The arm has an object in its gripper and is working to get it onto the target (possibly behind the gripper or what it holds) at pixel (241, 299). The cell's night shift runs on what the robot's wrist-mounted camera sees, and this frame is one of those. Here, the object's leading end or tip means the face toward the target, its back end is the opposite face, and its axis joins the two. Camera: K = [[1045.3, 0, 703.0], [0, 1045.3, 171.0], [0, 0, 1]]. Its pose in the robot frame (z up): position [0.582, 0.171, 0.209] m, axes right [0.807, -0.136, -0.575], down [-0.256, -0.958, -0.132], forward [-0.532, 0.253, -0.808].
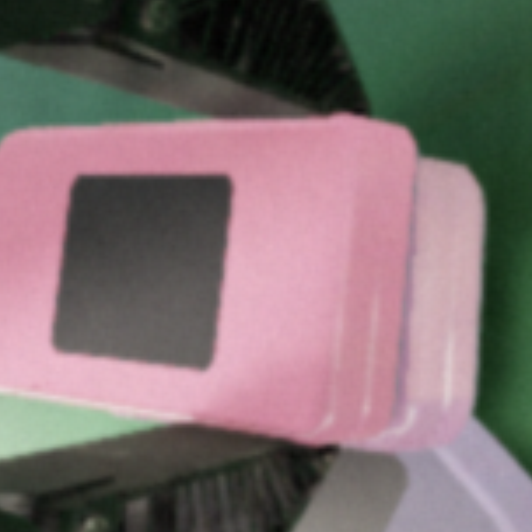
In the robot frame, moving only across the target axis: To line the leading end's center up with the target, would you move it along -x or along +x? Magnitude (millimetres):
3.9 mm -x

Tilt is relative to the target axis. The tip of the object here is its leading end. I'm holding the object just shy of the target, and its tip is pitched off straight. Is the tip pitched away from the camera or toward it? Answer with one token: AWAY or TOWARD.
AWAY

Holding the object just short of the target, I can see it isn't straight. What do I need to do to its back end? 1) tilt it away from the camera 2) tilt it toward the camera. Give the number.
1

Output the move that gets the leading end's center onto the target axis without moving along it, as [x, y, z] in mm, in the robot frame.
[-3.9, -4.7, 0.0]

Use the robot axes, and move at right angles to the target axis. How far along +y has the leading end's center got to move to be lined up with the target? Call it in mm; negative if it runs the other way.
-4.7

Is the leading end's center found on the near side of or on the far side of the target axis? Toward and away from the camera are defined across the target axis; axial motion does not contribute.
near side

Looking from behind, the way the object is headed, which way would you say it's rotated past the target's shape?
Clockwise.

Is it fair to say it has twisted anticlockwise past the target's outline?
No
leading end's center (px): [211, 270]
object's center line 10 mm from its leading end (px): [164, 268]
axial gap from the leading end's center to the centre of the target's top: 8.7 mm
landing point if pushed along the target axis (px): [251, 273]
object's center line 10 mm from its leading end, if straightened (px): [160, 267]
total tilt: 7°
